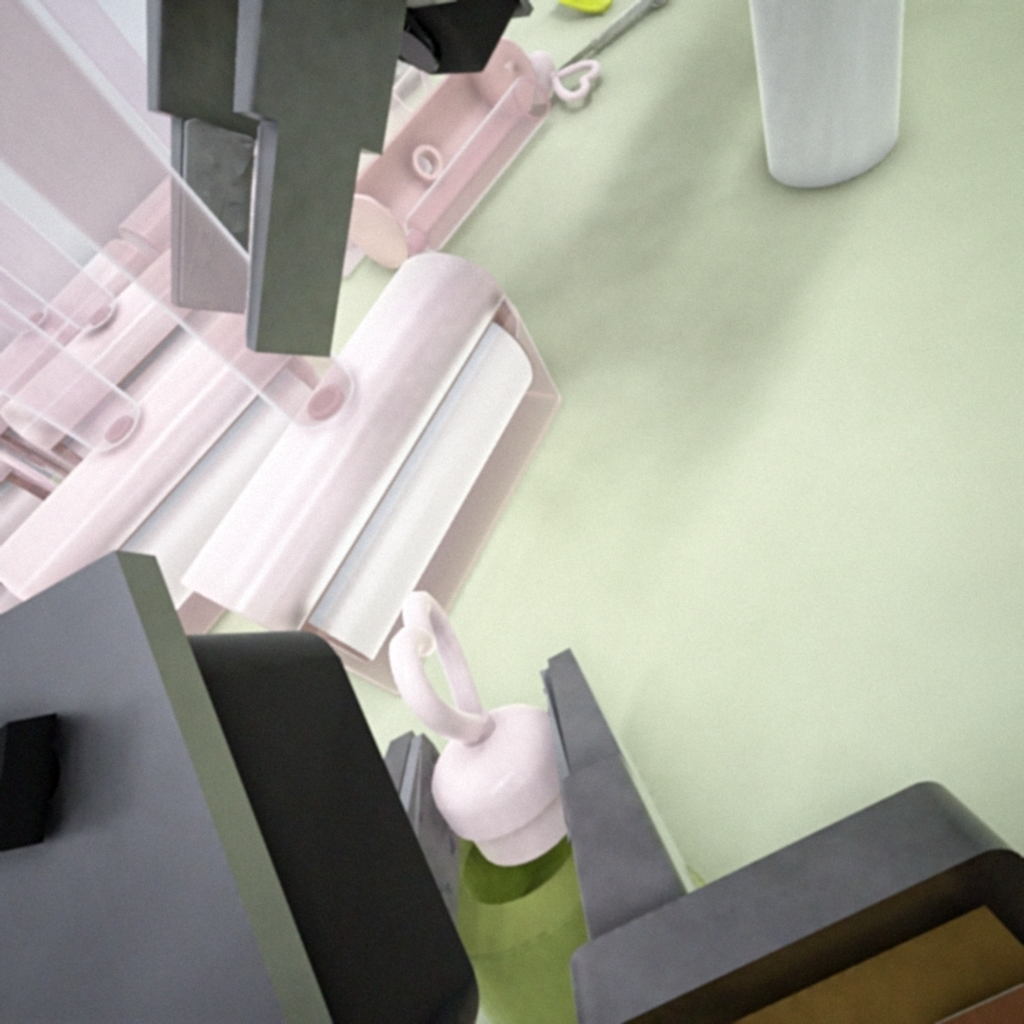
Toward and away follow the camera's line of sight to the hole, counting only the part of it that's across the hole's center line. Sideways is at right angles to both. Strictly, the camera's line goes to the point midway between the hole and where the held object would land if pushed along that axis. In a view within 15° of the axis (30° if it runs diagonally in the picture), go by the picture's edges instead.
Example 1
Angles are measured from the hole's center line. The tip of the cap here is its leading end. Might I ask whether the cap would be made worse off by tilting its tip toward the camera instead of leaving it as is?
No
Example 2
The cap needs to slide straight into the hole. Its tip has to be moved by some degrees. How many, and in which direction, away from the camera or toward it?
3 degrees, toward the camera.
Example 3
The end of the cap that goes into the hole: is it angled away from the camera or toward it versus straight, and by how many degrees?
Away from the camera, 3°
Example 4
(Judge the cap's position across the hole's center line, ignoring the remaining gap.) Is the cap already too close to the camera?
Yes
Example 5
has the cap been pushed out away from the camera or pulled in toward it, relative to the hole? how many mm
pulled in toward the camera, 4.3 mm
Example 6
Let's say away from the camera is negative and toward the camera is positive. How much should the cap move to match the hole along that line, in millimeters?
-4.3 mm
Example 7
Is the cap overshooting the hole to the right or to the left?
right
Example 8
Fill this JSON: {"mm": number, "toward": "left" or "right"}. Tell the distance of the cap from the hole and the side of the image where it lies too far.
{"mm": 3.4, "toward": "right"}
